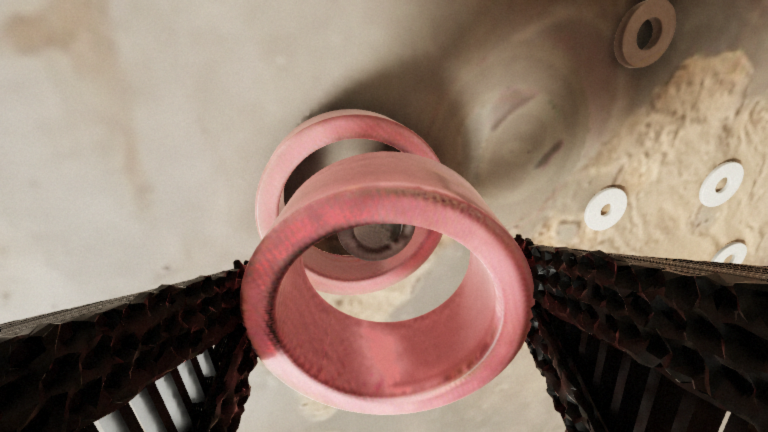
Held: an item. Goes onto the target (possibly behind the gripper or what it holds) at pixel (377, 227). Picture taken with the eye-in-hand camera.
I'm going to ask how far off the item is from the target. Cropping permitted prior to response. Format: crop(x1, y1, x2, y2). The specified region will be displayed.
crop(240, 70, 560, 390)
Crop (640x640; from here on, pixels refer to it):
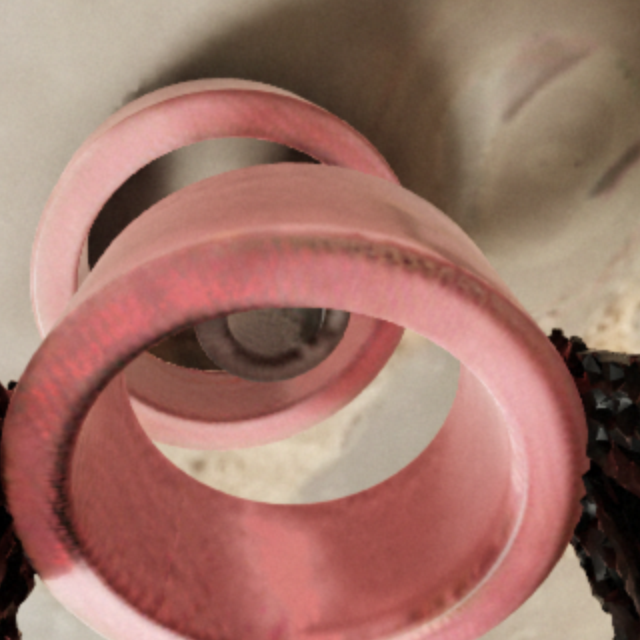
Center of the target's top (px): (275, 315)
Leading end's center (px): (292, 375)
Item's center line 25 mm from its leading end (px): (295, 486)
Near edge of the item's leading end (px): (210, 174)
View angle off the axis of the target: 27.8°
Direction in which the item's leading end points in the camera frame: [-0.01, -0.43, 0.90]
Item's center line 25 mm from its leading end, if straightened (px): (333, 479)
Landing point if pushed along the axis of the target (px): (279, 343)

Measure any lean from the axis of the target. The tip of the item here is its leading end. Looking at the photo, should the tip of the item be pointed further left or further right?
It should be pointed further left.

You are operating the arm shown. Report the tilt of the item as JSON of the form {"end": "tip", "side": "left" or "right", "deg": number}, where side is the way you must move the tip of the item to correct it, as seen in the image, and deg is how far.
{"end": "tip", "side": "left", "deg": 11.0}

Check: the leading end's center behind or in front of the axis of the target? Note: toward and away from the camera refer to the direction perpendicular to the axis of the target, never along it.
Behind

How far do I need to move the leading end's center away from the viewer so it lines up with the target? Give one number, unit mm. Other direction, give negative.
-5
